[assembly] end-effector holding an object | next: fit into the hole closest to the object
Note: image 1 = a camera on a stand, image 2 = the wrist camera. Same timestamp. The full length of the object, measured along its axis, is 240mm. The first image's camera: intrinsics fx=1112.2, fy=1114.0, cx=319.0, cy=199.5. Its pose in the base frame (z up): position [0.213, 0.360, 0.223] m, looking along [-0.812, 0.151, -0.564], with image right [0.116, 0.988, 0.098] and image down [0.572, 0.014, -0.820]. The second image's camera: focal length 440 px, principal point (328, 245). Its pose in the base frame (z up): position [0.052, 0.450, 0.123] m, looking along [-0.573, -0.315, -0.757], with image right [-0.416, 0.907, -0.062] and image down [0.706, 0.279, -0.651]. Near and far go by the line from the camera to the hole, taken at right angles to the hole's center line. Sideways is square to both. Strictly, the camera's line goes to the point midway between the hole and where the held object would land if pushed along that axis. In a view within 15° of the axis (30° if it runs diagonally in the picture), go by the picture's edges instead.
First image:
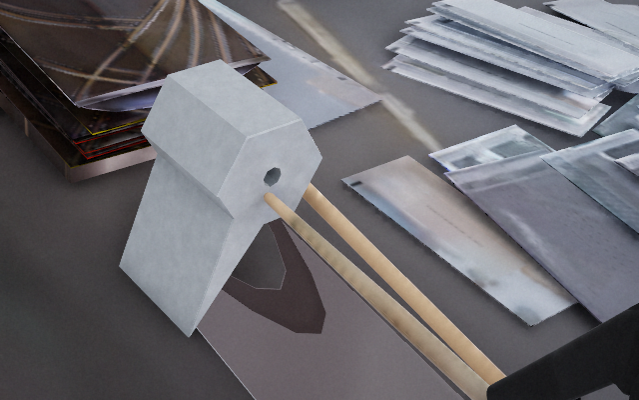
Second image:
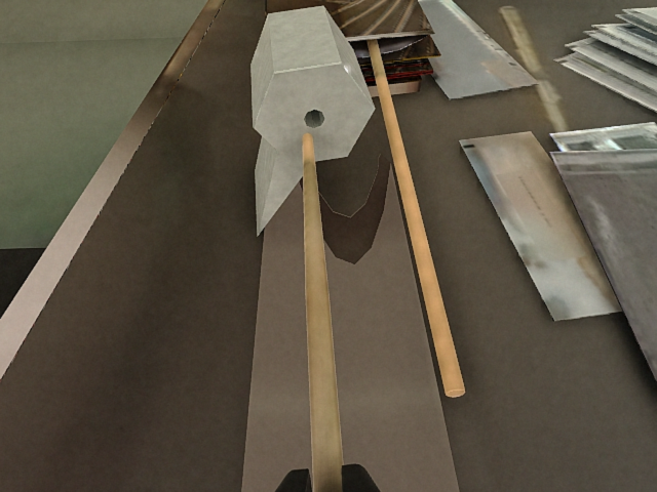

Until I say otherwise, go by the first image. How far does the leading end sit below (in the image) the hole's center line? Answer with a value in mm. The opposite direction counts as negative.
+5.1
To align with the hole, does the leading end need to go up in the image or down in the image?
Up
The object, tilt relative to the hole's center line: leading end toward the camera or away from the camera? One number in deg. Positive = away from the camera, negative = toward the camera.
+3
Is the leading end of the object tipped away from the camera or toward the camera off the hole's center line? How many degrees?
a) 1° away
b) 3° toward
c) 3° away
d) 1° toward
c
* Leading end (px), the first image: (266, 195)
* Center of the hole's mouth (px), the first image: (272, 176)
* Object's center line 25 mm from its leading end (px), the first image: (317, 242)
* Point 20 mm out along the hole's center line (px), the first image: (316, 212)
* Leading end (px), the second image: (307, 135)
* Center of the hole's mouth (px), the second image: (314, 118)
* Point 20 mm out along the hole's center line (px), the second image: (322, 159)
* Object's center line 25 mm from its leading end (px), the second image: (310, 189)
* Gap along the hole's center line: 1.5 mm
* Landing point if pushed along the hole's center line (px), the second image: (306, 132)
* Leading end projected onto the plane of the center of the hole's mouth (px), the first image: (263, 193)
